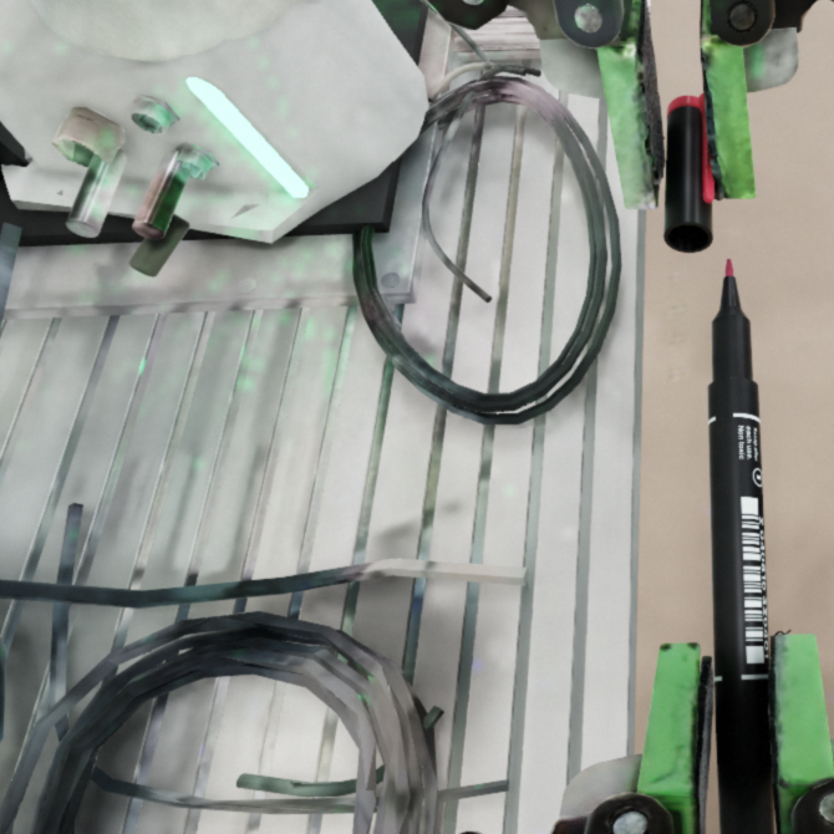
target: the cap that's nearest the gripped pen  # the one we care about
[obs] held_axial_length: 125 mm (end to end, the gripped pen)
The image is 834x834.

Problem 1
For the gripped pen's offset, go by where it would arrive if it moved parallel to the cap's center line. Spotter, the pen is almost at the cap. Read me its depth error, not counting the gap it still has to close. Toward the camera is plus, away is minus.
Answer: -4 mm
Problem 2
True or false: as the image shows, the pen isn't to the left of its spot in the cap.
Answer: True
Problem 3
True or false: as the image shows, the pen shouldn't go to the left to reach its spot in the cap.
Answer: False
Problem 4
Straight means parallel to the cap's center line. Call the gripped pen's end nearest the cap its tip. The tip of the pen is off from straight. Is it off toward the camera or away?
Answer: toward
